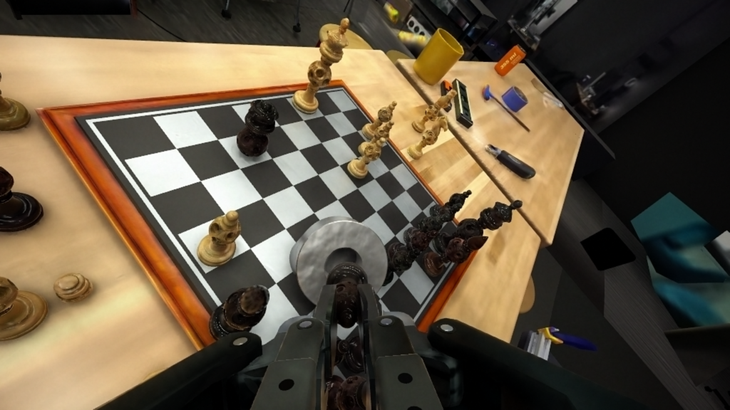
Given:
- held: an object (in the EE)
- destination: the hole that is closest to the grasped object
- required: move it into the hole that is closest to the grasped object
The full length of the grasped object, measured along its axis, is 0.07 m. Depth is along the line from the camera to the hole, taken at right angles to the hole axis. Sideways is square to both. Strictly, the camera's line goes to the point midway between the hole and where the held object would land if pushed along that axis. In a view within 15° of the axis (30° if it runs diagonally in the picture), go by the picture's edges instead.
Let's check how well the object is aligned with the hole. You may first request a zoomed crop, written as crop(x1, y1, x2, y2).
crop(270, 230, 430, 390)
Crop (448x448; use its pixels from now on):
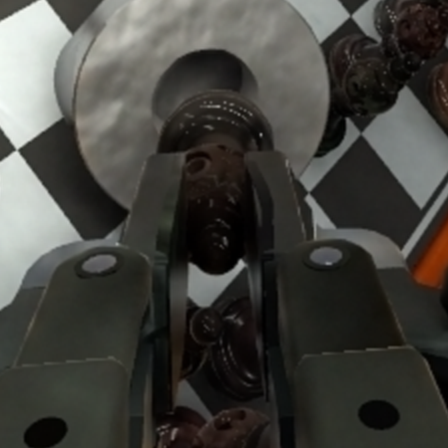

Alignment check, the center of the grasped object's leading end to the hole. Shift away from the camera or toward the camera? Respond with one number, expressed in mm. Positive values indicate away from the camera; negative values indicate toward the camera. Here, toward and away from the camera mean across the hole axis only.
-2

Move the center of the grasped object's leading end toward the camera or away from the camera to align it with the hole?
Toward

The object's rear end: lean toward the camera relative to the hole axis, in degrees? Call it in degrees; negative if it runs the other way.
9

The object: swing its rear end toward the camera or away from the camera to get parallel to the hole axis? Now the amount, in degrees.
Away, 9 degrees

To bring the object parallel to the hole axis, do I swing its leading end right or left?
Left

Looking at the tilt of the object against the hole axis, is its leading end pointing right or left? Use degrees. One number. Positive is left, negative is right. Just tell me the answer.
-6

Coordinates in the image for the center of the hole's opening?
(206,102)

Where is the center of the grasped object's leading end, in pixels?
(216,147)

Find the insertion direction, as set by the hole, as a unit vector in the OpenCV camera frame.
[-0.23, -0.06, 0.97]

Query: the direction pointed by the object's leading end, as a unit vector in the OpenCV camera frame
[-0.07, 0.04, 1.00]

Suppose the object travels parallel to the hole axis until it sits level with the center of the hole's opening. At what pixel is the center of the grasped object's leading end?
(199,113)

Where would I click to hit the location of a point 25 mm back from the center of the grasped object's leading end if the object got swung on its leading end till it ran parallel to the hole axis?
(235,185)
